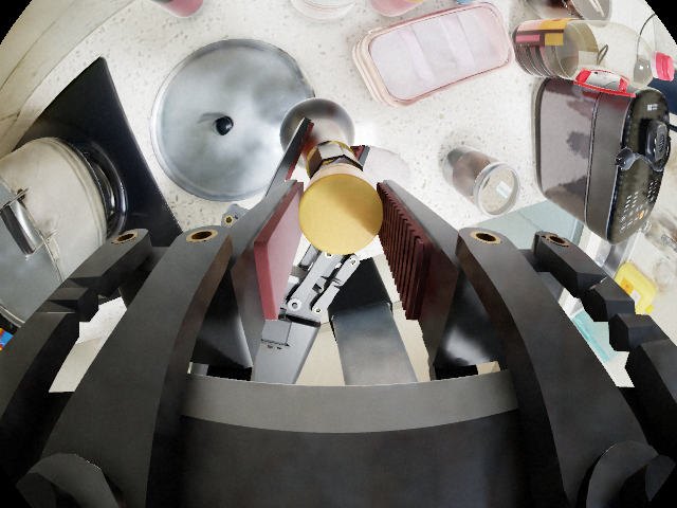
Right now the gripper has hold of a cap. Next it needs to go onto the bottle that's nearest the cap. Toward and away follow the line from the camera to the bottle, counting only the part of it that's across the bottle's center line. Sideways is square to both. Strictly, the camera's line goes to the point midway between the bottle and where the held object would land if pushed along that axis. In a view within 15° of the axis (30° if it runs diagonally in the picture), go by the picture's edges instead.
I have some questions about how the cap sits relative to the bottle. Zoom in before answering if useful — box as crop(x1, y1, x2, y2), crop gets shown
crop(290, 110, 430, 250)
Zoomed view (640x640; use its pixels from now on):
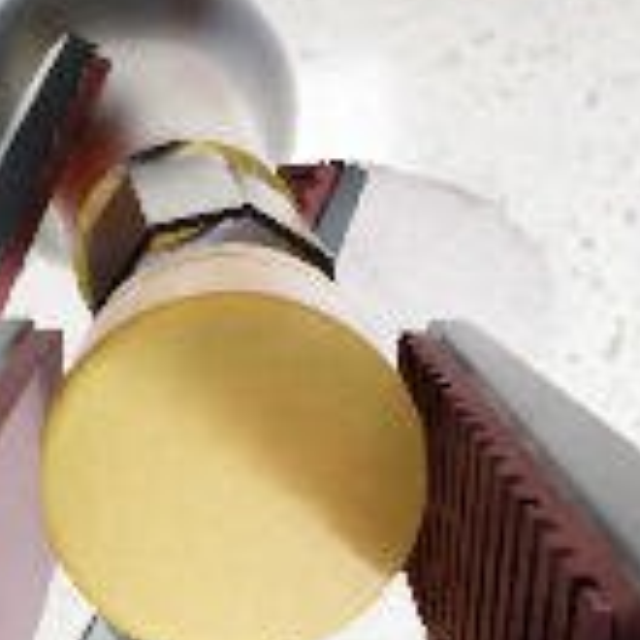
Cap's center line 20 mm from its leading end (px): (231,447)
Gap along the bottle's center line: 4.9 mm
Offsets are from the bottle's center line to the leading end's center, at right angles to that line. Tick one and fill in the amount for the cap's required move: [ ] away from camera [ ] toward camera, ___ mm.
Toward camera, 5.6 mm
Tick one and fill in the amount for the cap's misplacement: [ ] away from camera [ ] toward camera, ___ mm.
Away from camera, 5.6 mm
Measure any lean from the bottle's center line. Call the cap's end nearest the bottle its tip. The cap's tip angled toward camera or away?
away
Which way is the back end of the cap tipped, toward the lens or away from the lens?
Toward the lens
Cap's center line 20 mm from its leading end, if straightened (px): (261,472)
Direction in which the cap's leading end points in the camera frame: [0.00, -0.45, 0.89]
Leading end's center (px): (229,393)
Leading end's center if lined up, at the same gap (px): (230,340)
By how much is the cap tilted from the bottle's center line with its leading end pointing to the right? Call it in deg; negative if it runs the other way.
5
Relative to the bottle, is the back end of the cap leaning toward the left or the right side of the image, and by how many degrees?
Toward the left side, 5 degrees
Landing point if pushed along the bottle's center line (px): (222,377)
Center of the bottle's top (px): (223,325)
